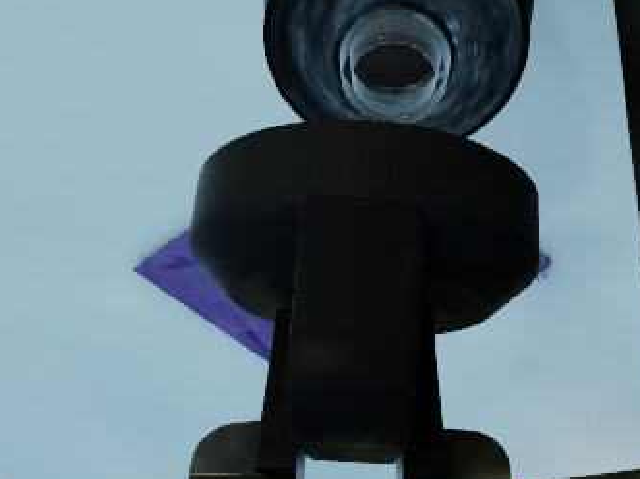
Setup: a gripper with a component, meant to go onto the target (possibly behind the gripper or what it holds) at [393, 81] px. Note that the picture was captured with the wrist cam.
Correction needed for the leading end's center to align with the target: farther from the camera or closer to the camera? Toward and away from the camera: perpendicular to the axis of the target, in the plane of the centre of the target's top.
Closer
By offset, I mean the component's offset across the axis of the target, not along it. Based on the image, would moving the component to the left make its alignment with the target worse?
Yes
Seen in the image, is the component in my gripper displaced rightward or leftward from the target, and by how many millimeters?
Leftward, 4 mm
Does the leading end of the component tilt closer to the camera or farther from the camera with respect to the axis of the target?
Closer
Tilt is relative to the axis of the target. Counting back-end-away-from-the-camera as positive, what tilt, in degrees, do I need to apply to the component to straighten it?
-26 degrees
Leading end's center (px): [368, 203]
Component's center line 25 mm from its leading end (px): [361, 311]
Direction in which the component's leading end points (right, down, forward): [0.05, -0.91, 0.41]
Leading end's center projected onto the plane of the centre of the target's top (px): [377, 99]
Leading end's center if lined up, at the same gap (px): [388, 184]
